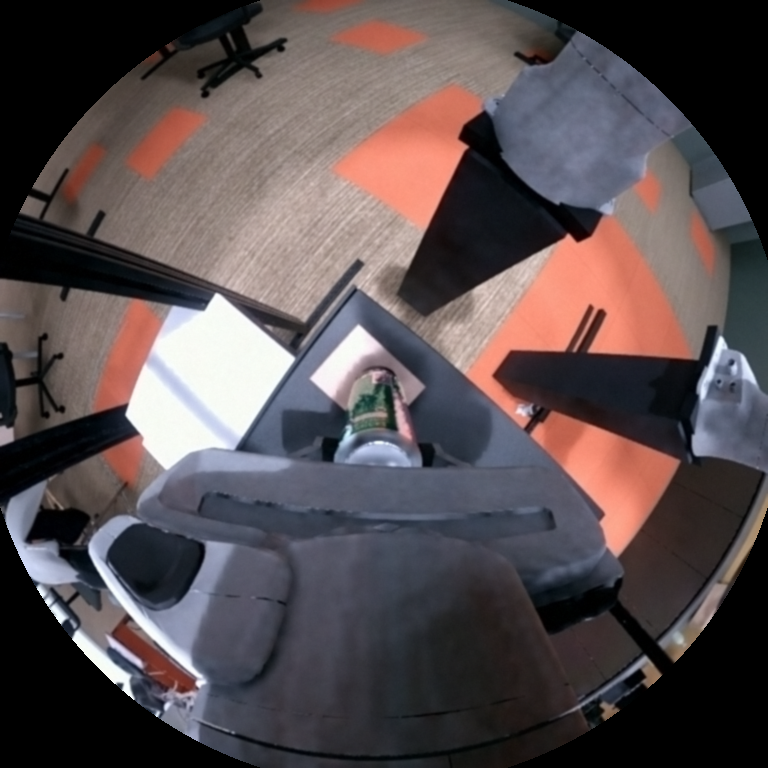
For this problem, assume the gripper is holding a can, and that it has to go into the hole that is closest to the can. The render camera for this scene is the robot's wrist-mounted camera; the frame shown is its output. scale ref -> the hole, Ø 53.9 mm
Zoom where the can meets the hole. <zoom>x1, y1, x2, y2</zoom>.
<zoom>280, 310, 450, 480</zoom>
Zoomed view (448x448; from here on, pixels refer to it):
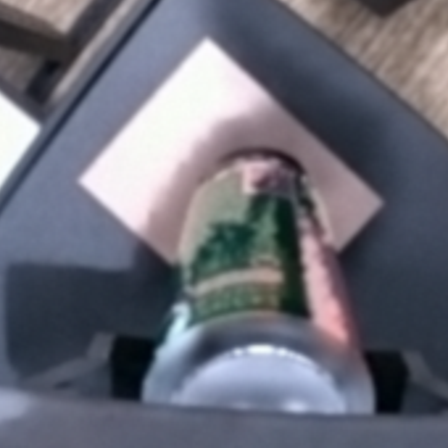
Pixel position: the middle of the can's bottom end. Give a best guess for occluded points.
(256, 221)
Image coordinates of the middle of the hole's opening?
(257, 211)
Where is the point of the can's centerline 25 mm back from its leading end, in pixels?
(257, 246)
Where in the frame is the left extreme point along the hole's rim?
(192, 211)
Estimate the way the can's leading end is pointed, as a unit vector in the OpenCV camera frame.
[-0.02, -0.30, 0.95]
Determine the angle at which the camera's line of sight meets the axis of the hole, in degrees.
8°
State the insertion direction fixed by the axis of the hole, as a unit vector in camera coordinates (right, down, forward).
[-0.04, -0.12, 0.99]
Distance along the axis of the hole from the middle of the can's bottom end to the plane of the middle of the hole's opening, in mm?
Unclear from nearly end-on: about 0 to 30 mm. A look from the side would settle it.
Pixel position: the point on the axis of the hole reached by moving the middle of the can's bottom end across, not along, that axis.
(258, 220)
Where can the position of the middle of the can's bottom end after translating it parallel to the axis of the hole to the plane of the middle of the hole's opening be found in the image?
(255, 212)
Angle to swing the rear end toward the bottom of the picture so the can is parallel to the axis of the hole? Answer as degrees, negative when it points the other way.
-11
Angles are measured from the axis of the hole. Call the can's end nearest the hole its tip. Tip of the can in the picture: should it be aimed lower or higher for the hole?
lower
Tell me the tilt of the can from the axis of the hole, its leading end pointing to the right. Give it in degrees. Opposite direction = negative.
+1
